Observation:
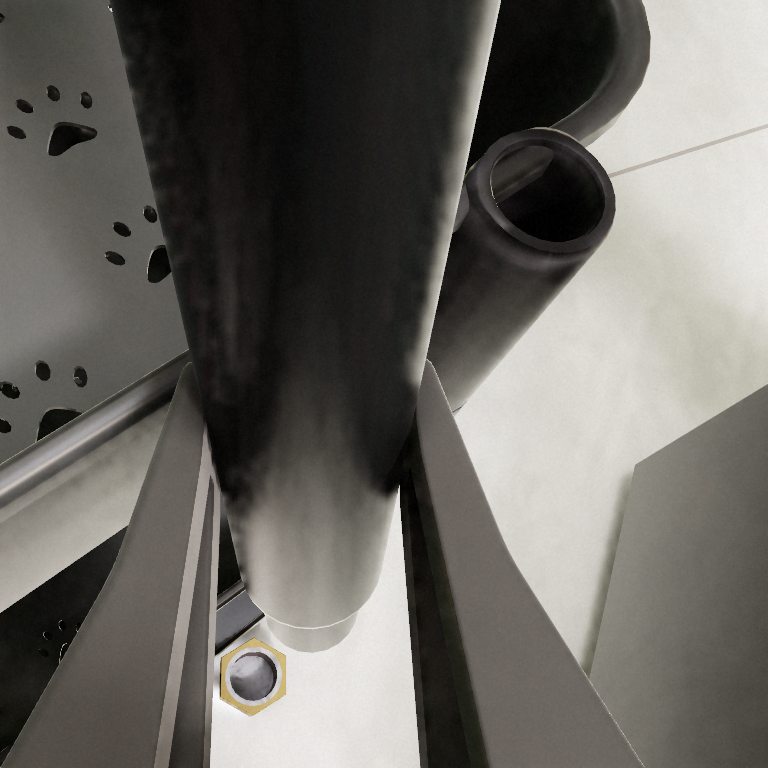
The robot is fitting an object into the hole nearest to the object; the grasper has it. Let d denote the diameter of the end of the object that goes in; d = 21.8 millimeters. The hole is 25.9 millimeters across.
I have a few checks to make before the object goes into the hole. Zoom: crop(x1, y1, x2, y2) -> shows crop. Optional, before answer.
crop(130, 420, 450, 740)
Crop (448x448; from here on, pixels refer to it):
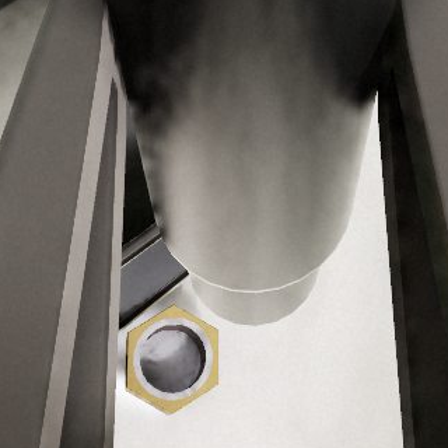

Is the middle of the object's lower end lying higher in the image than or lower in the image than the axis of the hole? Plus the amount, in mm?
Higher, 0.1 mm

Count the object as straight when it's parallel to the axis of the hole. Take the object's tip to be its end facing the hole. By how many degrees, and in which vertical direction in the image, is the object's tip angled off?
9° down

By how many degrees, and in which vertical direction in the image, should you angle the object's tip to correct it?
9° up

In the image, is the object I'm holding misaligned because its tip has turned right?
Yes

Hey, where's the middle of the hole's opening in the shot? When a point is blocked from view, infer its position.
(173, 358)

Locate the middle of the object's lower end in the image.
(254, 261)

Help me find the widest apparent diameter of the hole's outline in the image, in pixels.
69 px

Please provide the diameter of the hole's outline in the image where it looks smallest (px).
65 px

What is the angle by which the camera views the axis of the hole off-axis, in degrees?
4°

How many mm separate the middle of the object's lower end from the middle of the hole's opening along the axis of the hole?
Unclear from nearly end-on: probably 303 to 356 mm. A side view would help.

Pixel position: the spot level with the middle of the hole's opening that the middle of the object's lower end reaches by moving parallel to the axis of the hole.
(168, 358)
